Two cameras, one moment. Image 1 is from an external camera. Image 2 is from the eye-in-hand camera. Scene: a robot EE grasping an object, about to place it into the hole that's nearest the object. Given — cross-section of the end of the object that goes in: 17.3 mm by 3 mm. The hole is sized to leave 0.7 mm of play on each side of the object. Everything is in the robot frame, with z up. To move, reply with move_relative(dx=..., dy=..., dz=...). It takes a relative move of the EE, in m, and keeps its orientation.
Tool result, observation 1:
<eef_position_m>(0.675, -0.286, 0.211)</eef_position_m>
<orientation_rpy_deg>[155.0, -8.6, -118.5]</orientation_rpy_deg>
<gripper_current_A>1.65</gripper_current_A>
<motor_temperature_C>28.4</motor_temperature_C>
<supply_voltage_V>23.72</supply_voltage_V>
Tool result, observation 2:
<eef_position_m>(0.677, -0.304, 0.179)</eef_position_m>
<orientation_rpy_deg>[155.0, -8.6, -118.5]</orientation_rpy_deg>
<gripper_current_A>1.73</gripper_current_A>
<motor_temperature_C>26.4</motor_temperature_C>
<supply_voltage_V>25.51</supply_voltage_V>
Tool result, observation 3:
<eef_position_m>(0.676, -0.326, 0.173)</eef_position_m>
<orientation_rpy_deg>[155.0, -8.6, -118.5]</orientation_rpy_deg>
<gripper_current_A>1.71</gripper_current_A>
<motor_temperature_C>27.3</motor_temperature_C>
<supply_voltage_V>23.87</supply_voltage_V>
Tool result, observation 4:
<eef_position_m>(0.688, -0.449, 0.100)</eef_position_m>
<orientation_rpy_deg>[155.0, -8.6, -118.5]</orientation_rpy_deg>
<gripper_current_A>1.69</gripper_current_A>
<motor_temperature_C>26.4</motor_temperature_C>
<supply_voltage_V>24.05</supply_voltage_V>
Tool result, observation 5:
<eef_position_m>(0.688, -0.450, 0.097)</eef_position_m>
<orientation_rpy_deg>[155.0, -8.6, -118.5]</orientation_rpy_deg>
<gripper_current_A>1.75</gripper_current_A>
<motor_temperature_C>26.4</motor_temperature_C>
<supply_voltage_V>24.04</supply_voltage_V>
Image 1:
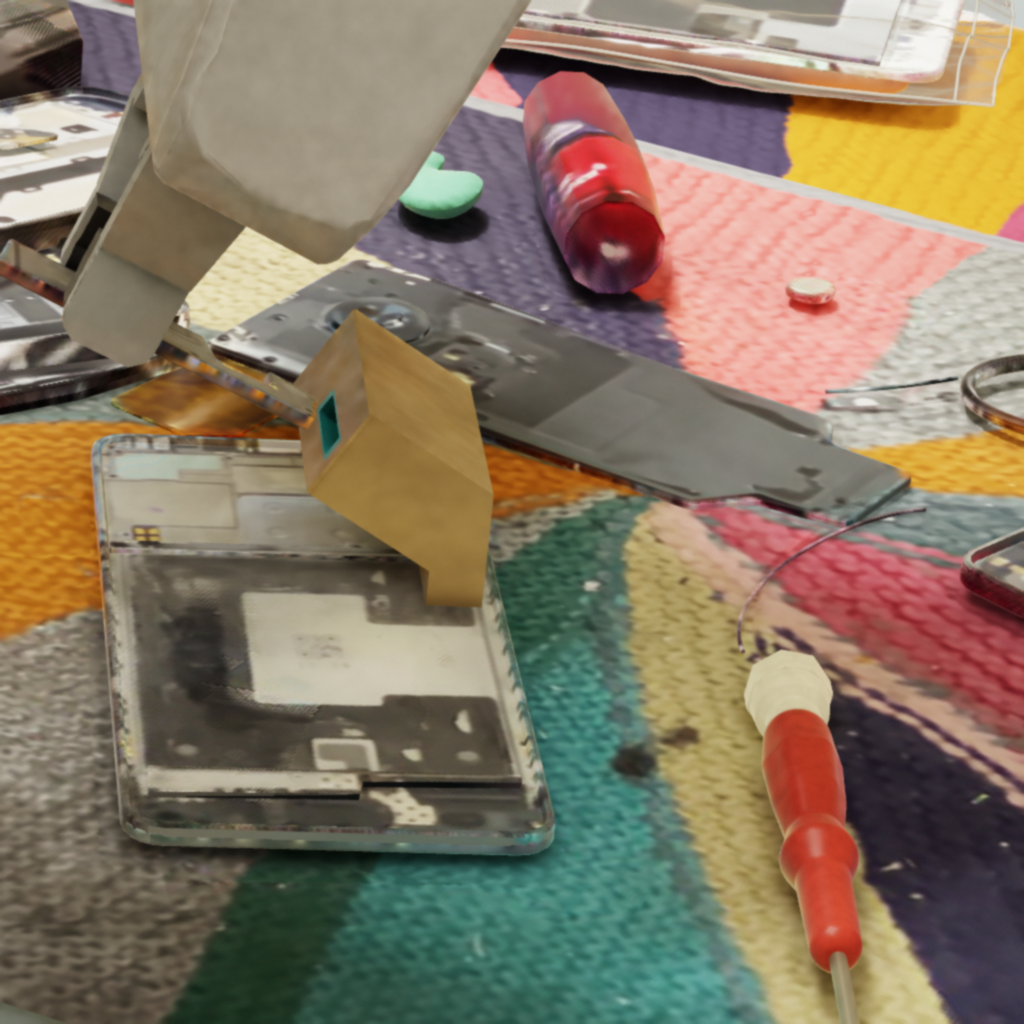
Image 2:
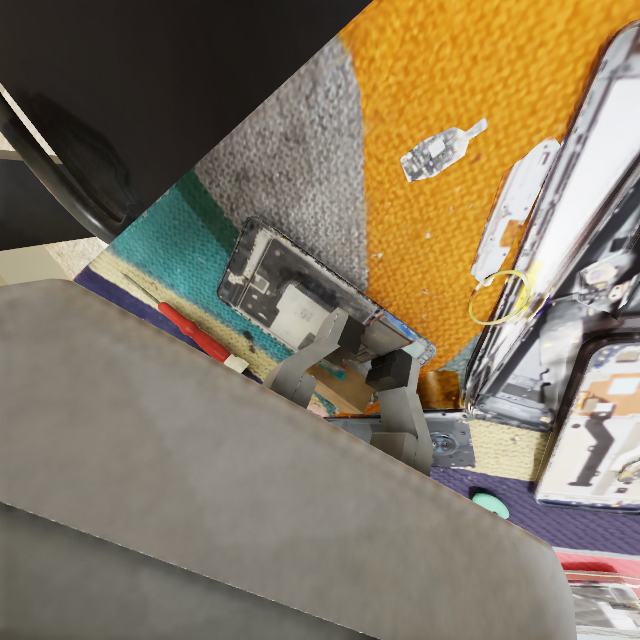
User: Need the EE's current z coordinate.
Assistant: 0.097 m
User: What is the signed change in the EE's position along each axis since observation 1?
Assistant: (0.013, -0.164, -0.114)
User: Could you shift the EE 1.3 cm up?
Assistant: move_relative(dx=0.000, dy=0.000, dz=0.013)
